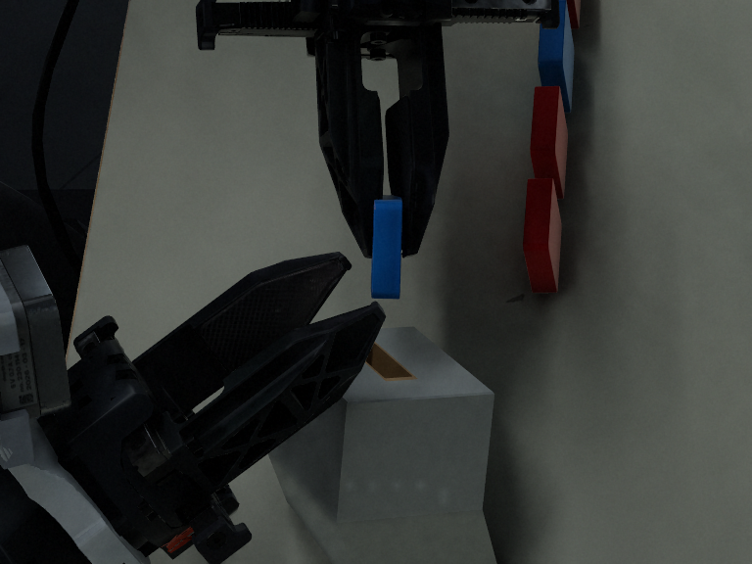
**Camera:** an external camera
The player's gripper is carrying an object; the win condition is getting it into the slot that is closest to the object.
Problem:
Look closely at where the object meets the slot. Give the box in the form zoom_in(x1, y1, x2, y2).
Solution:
zoom_in(230, 130, 540, 440)
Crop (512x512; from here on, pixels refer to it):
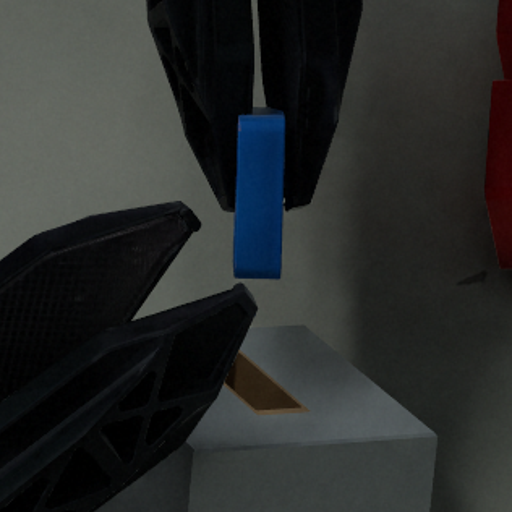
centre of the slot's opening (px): (246, 380)
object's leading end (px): (256, 271)
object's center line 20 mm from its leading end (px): (259, 172)
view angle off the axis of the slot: 70°
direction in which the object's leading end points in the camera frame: [-0.03, 0.99, 0.11]
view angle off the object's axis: 84°
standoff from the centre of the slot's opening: 23 mm
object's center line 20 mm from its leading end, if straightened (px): (264, 176)
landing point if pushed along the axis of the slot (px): (246, 376)
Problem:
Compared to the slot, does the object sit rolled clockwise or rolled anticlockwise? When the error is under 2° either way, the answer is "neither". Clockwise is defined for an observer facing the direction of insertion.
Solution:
clockwise
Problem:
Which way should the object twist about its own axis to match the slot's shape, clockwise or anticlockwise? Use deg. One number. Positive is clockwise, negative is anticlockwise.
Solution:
-23
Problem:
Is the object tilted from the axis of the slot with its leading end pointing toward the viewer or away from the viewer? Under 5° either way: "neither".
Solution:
toward
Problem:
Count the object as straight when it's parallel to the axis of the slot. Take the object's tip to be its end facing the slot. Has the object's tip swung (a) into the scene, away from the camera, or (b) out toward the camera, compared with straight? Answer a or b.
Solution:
b
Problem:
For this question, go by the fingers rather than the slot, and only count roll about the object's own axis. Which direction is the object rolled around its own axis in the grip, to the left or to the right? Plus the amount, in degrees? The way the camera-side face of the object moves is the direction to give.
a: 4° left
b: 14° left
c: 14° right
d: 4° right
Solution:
b
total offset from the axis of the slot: 2 mm
